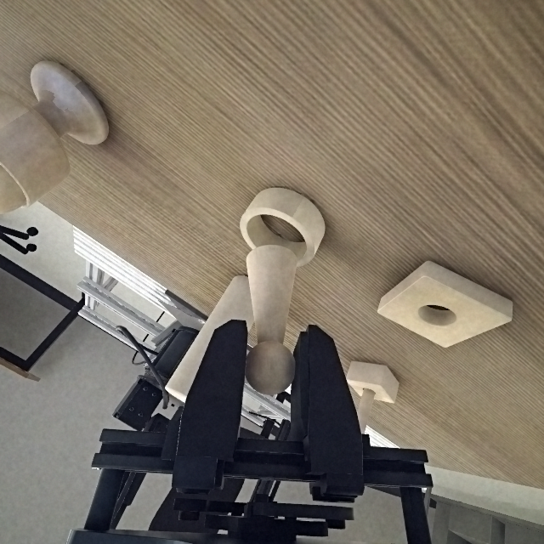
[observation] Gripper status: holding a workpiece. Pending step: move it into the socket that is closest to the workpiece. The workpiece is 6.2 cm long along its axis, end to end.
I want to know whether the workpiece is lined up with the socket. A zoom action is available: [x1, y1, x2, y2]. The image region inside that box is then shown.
[110, 160, 390, 440]
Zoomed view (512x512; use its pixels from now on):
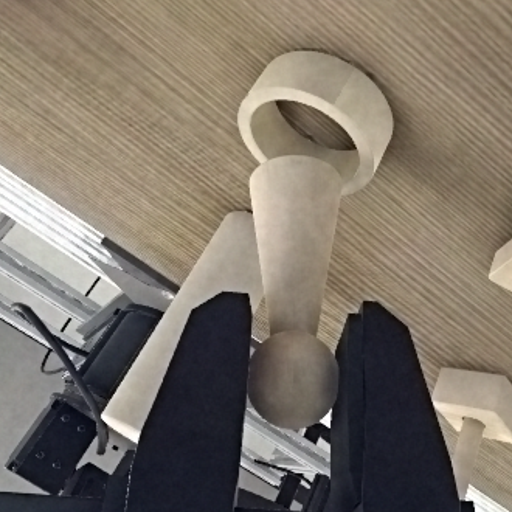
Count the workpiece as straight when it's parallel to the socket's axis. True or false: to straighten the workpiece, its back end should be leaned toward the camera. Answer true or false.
false
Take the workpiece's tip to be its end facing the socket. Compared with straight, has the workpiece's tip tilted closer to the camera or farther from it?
Farther from the camera.
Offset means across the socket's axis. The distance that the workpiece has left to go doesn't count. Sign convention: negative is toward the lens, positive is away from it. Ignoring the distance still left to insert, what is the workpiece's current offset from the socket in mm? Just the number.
-1.6
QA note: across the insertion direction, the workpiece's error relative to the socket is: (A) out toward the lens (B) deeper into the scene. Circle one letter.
A
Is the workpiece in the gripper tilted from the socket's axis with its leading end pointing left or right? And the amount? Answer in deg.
22 degrees left
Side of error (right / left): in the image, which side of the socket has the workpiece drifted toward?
Right
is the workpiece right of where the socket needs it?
yes
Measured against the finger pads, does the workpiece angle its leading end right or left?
Left
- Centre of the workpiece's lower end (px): [295, 184]
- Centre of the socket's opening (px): [303, 146]
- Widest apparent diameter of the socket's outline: 119 px
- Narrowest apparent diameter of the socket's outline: 71 px
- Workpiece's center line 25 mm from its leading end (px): [294, 267]
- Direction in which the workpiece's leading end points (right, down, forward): [0.01, -0.80, 0.60]
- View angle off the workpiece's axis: 51 degrees
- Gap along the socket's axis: 13.0 mm
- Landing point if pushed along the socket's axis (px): [315, 149]
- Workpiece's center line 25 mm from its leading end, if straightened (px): [252, 260]
